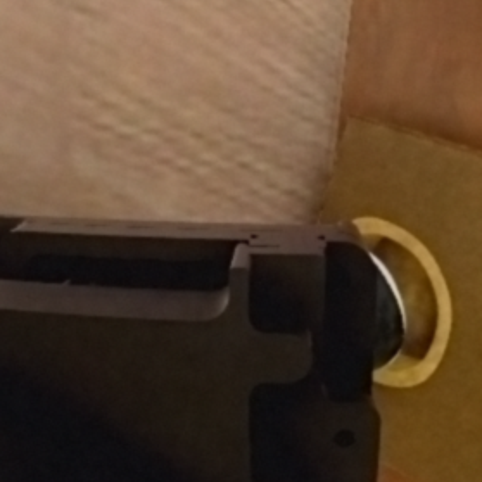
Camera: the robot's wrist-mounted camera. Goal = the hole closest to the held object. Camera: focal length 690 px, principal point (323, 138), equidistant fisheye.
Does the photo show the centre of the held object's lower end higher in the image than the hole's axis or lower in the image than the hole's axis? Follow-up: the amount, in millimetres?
0 mm
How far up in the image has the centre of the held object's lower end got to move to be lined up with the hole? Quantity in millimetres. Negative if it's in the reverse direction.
0
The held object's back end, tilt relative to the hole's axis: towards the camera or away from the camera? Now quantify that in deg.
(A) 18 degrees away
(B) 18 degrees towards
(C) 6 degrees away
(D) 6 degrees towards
A
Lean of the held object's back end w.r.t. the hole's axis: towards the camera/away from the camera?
away
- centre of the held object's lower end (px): (368, 303)
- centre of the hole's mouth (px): (382, 302)
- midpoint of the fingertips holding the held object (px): (304, 319)
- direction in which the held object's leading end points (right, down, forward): [0.78, -0.04, 0.63]
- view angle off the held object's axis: 49 degrees
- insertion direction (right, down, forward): [0.56, 0.10, 0.82]
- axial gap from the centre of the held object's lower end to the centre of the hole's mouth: 7 mm
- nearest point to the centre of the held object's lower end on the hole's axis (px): (369, 304)
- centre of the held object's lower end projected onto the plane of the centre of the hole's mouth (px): (381, 301)
